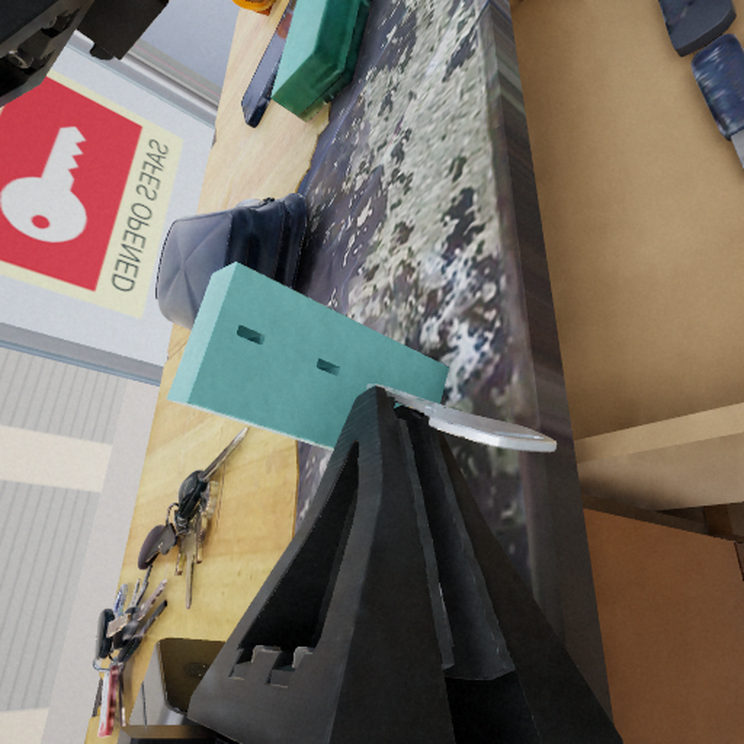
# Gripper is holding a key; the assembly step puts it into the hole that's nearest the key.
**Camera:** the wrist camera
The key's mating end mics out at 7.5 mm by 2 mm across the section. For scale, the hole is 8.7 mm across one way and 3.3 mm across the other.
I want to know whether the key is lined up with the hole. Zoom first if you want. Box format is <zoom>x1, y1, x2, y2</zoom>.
<zoom>280, 310, 450, 480</zoom>
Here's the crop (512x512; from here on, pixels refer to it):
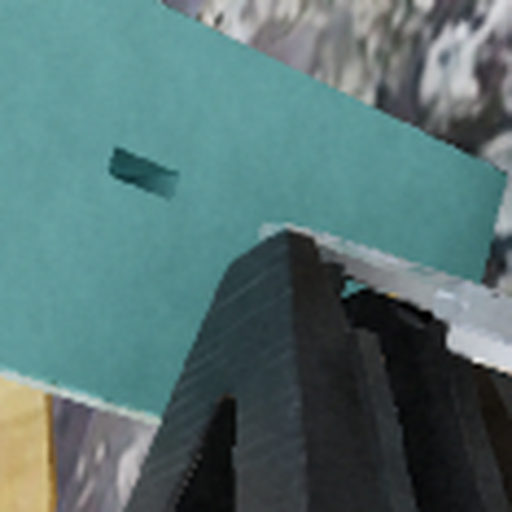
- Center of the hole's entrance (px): [144, 174]
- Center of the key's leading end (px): [270, 229]
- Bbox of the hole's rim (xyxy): [106, 146, 180, 201]
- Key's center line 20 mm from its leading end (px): [383, 271]
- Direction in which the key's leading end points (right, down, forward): [-0.48, -0.15, 0.86]
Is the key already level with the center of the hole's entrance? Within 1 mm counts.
No
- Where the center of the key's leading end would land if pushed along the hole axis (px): [140, 226]
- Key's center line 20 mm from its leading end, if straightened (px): [406, 233]
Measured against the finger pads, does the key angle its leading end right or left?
Left
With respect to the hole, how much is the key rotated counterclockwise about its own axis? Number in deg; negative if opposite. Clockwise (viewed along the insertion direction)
12
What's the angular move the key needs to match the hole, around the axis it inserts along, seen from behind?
12 degrees clockwise
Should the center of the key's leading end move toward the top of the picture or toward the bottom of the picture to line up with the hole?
Up
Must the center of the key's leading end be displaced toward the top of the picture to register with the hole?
Yes
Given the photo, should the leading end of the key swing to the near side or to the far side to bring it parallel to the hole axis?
Near side
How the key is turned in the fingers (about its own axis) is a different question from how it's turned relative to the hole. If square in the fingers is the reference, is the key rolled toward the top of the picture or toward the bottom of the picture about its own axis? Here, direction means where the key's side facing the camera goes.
Down
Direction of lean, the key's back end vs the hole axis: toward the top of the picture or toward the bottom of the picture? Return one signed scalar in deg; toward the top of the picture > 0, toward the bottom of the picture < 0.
-9
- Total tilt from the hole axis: 11°
